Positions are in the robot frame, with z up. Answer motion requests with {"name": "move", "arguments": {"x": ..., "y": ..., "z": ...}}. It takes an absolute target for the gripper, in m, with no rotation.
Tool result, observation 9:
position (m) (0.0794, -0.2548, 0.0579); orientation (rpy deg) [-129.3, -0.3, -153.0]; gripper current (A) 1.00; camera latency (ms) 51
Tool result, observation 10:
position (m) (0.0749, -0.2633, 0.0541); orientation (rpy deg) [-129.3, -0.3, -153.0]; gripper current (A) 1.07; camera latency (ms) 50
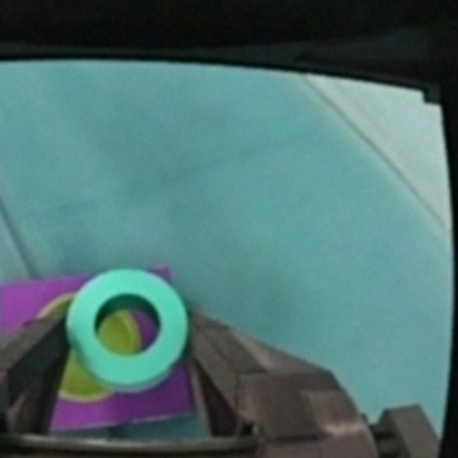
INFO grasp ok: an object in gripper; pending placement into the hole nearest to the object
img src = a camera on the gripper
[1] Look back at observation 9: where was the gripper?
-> (0.0794, -0.2548, 0.0579)
